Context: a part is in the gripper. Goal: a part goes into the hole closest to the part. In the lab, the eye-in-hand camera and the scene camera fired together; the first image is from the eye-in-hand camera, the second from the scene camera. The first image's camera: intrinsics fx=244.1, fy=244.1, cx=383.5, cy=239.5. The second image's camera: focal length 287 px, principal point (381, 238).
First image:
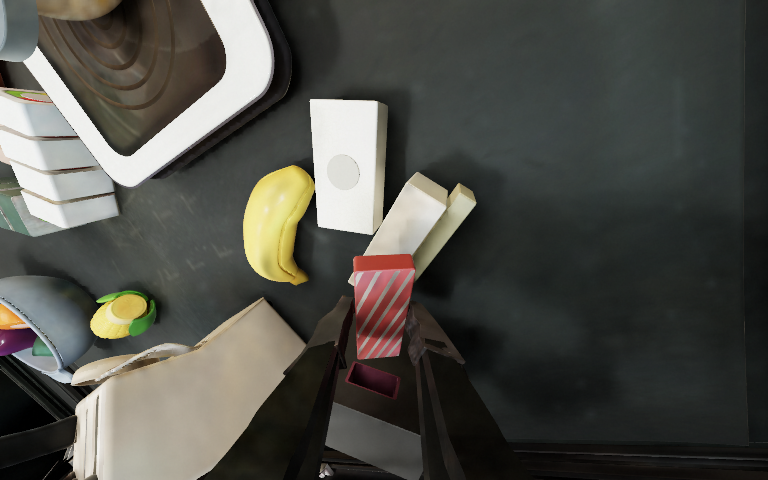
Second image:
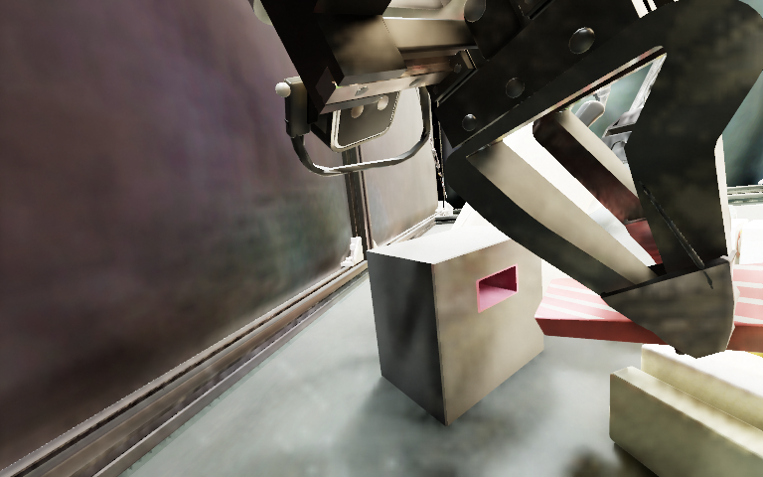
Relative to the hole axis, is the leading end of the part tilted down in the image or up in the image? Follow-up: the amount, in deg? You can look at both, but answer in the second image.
14.3° down
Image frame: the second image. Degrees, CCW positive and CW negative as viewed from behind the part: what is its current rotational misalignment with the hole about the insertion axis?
22.7°
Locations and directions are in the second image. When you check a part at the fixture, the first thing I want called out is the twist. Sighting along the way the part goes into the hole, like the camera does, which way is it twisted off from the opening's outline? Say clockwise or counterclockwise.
counterclockwise
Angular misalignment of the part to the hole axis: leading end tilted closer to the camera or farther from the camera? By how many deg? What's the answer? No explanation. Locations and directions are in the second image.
4.0° farther
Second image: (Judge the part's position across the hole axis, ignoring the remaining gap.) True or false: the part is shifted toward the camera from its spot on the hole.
False
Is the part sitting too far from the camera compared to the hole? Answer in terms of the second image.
Yes
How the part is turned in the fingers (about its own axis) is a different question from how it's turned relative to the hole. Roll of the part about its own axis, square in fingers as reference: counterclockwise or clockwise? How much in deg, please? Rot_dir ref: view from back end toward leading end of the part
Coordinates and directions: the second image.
7.6° counterclockwise
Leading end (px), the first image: (377, 350)
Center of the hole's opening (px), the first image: (373, 379)
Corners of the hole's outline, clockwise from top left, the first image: (355, 362), (398, 377), (393, 398), (347, 381)
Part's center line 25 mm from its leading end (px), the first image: (379, 328)
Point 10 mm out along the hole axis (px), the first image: (375, 368)
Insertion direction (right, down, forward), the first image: [-0.16, 0.89, 0.43]
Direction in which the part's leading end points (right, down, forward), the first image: [-0.05, 0.77, 0.64]
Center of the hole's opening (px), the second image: (499, 286)
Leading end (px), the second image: (547, 305)
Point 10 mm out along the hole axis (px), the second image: (519, 291)
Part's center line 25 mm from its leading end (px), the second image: (622, 305)
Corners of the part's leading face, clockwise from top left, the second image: (551, 278), (560, 294), (542, 336), (532, 317)
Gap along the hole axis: 21 mm
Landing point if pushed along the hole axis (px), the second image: (501, 294)
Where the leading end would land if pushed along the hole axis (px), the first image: (373, 372)
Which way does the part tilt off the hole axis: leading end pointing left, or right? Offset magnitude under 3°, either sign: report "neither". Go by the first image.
Right
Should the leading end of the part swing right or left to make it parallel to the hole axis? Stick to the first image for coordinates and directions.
Left
